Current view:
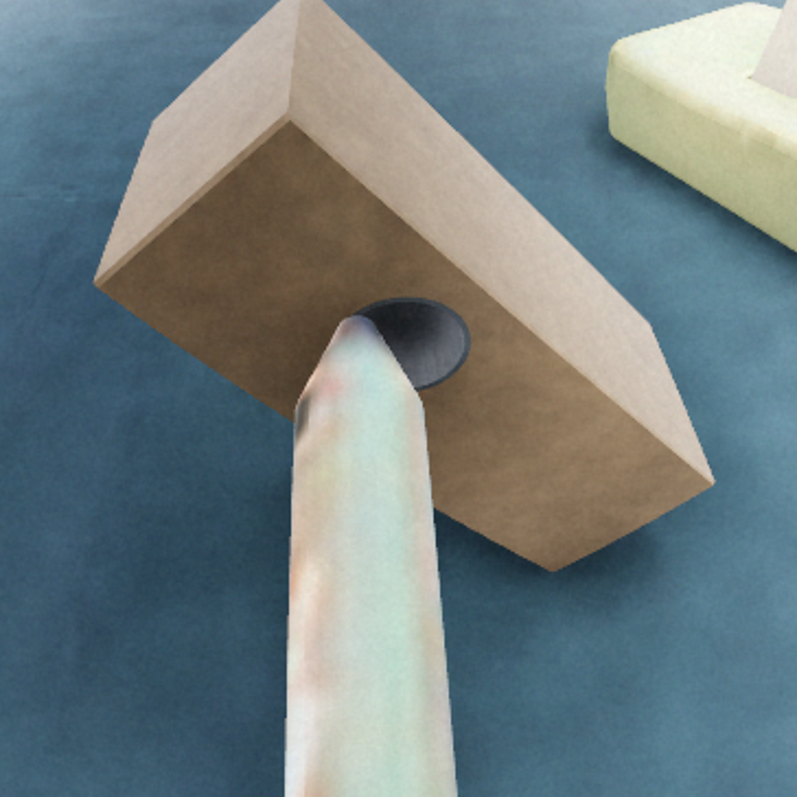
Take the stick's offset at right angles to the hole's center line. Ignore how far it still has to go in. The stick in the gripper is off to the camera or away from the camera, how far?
To the camera, 5.9 mm.
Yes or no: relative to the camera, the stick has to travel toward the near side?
No
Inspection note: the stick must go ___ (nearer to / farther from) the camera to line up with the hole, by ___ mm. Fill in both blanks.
Farther from, 5.9 mm
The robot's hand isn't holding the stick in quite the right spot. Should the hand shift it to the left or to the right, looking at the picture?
It should shift it to the right.
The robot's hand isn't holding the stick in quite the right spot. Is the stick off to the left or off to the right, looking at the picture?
It's off to the left.
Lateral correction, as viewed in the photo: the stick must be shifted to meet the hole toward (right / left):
Right
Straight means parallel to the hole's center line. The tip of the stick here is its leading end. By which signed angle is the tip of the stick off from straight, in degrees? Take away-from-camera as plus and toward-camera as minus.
-5°
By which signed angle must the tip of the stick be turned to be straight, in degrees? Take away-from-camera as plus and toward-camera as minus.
+5°
